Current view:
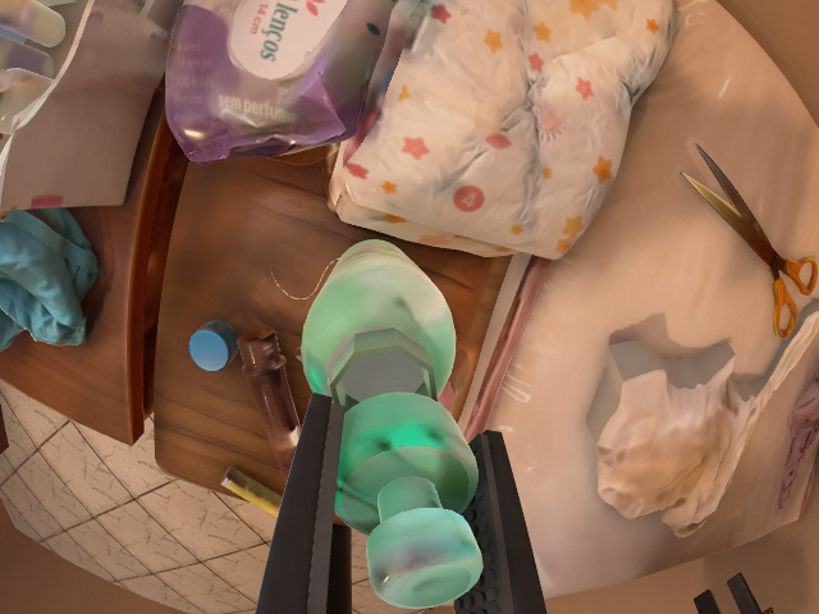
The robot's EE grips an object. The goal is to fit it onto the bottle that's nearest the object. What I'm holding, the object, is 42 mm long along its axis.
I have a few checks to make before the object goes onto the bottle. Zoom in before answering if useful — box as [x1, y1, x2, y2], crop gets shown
[220, 264, 570, 614]
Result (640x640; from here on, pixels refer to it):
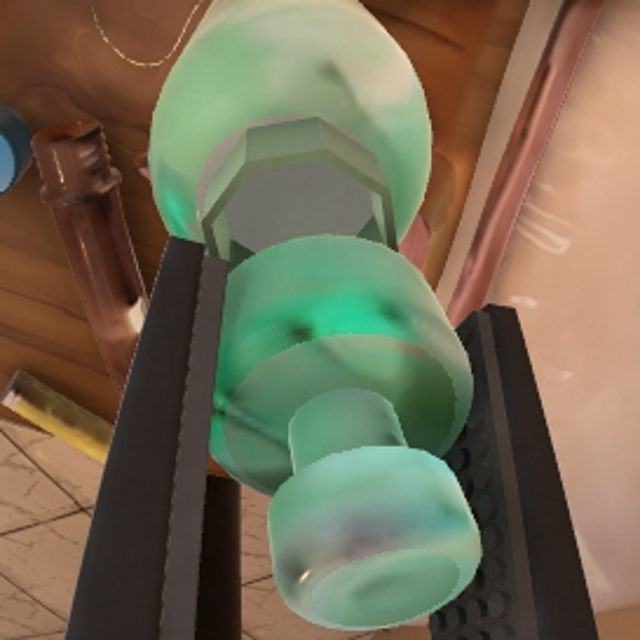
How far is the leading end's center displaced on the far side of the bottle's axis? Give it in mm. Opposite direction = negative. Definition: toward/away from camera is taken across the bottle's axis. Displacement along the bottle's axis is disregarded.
12.5
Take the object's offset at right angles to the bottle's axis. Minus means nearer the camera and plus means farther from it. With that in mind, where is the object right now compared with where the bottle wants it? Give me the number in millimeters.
+12.5 mm
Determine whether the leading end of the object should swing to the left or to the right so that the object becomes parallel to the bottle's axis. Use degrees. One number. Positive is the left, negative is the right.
-3
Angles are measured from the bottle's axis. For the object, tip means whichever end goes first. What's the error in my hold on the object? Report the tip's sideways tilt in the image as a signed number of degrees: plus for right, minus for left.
-3°
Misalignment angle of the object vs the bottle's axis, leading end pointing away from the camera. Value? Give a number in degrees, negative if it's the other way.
0
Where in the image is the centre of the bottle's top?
(301, 241)
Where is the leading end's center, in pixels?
(320, 338)
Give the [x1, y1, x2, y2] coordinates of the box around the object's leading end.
[199, 233, 437, 424]
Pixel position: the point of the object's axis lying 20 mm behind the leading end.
(345, 436)
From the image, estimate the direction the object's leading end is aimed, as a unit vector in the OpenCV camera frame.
[-0.17, -0.24, 0.95]
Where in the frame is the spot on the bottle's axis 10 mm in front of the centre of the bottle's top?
(306, 278)
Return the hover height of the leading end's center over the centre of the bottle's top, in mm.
6.2
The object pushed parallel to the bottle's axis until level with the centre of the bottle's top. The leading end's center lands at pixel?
(317, 314)
